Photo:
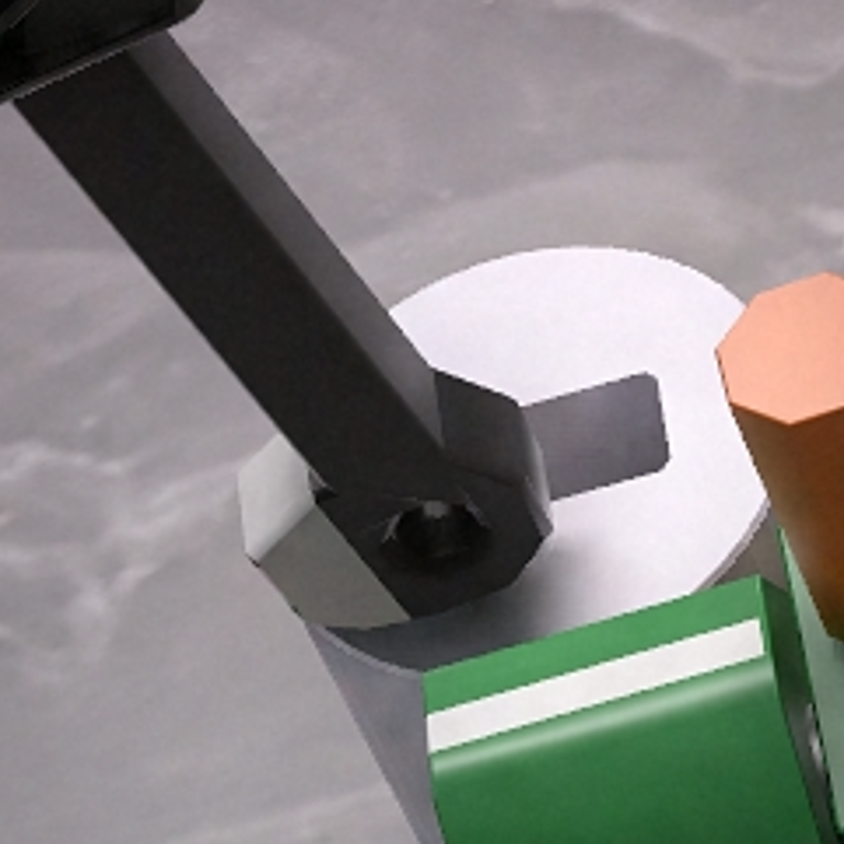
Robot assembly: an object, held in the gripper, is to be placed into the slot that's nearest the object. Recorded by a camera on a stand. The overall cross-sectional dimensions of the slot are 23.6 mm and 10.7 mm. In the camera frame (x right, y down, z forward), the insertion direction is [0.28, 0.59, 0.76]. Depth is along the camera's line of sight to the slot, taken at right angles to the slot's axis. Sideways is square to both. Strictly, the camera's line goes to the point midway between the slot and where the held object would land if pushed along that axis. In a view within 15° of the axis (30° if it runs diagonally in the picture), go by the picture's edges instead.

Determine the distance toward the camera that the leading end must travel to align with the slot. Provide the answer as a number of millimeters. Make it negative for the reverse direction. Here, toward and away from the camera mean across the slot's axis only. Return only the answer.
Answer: -8.6

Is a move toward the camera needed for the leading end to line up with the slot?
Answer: no

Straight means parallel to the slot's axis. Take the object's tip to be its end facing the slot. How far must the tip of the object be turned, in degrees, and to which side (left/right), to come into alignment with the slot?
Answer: 9 degrees, left

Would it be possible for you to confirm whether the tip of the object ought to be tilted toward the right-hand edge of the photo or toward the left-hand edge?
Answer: It ought to be tilted toward the left-hand edge.

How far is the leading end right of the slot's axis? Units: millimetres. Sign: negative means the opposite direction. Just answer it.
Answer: -8.8

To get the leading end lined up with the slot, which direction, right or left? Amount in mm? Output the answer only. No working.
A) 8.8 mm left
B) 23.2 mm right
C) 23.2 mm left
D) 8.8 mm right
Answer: D

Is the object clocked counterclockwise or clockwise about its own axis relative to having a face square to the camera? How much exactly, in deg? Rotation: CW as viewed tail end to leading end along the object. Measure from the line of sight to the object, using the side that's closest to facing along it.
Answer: clockwise, 23°
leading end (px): [455, 564]
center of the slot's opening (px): [524, 457]
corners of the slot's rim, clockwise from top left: [379, 446], [655, 368], [672, 468], [392, 546]
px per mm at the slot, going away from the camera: 9.3
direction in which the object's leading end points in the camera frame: [0.43, 0.54, 0.72]
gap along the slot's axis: 1.8 mm
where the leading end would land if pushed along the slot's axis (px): [461, 577]
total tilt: 9°
